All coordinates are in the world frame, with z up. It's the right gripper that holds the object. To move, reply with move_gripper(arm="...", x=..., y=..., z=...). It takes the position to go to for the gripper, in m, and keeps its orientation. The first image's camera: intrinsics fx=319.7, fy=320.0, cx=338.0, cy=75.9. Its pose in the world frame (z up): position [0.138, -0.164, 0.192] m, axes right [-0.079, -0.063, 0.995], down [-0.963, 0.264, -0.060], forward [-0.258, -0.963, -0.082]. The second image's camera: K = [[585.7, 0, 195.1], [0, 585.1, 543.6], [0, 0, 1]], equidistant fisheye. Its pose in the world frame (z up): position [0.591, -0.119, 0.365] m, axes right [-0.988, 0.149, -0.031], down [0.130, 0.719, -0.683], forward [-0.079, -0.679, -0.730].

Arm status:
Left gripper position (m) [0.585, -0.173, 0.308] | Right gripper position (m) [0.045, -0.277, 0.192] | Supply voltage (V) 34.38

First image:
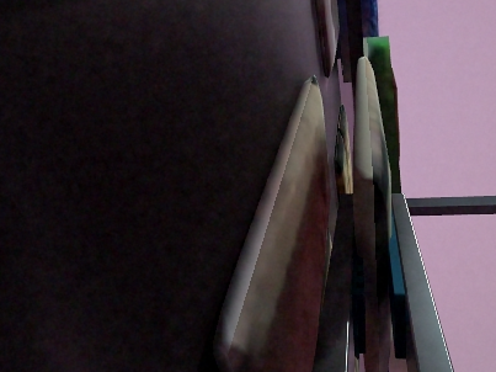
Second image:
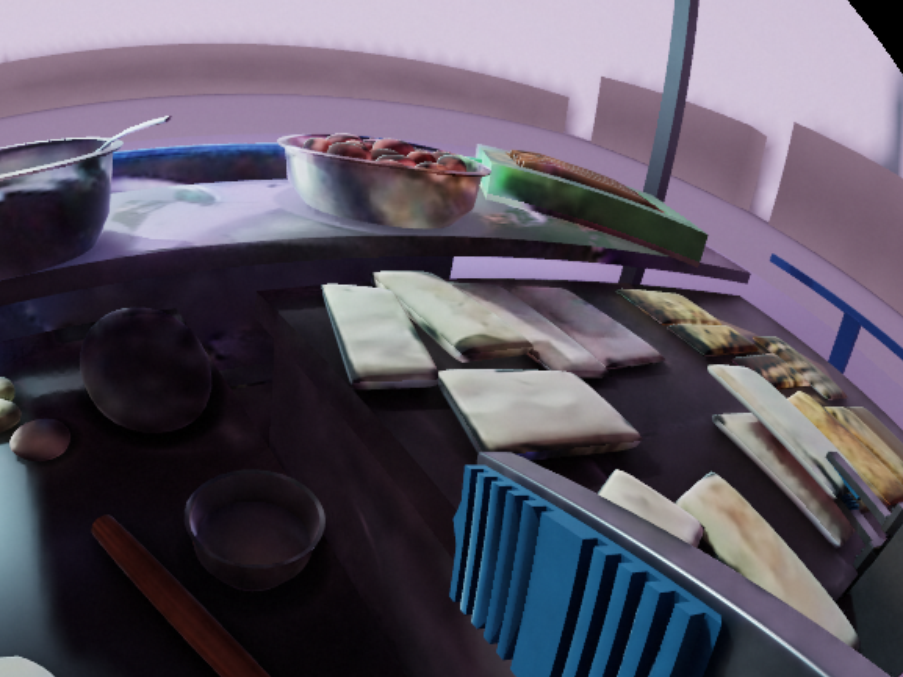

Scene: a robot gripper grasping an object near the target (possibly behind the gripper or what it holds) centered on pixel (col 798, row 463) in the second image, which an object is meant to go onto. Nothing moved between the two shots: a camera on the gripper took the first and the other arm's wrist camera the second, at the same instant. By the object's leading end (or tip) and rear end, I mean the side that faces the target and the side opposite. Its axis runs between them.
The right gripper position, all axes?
[0.045, -0.277, 0.192]

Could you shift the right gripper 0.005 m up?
move_gripper(arm="right", x=0.045, y=-0.277, z=0.197)
